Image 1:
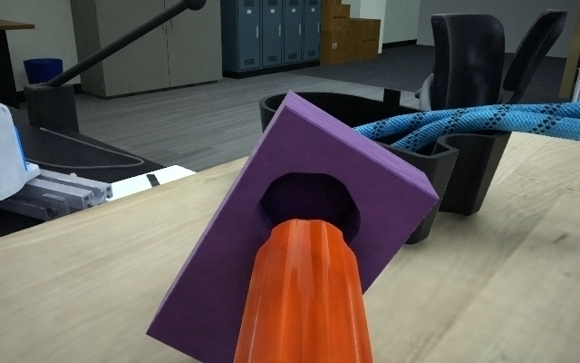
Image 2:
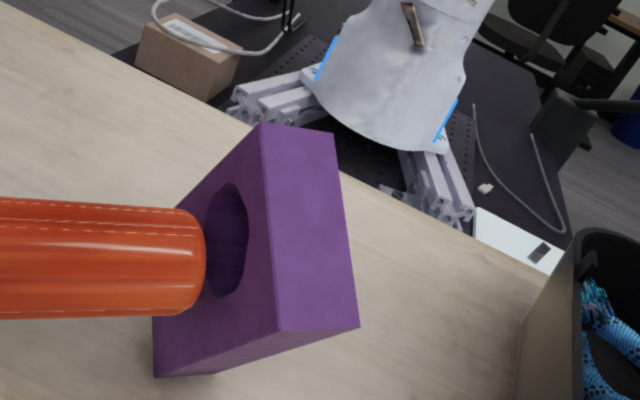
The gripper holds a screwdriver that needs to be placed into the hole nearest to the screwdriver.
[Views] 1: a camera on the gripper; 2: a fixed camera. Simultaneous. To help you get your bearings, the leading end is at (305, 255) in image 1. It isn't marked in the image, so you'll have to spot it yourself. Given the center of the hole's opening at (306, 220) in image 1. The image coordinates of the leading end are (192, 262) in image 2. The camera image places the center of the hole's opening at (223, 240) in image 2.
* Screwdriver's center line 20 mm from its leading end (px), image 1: (305, 293)
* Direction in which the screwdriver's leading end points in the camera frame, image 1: [0.04, -0.36, 0.93]
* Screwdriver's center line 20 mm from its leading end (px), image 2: (119, 260)
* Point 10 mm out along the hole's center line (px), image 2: (189, 238)
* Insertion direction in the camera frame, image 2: [0.84, 0.08, 0.53]
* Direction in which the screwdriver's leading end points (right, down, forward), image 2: [0.84, 0.08, 0.54]
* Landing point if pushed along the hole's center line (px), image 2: (214, 262)
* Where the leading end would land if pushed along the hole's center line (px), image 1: (306, 244)
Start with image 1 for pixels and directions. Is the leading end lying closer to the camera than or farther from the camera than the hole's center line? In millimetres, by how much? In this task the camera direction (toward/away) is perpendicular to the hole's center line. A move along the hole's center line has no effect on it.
8.6 mm farther
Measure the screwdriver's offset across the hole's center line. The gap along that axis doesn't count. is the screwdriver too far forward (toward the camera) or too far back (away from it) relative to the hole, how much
too far back, 8.6 mm
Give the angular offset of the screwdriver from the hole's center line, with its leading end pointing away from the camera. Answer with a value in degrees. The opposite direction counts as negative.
0
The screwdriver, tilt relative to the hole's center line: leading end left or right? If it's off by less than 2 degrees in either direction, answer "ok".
ok
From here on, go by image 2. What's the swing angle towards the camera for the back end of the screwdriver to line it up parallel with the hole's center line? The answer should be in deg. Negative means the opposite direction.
-1
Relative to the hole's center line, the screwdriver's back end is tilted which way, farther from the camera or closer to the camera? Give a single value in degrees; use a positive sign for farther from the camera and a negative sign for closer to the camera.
-1
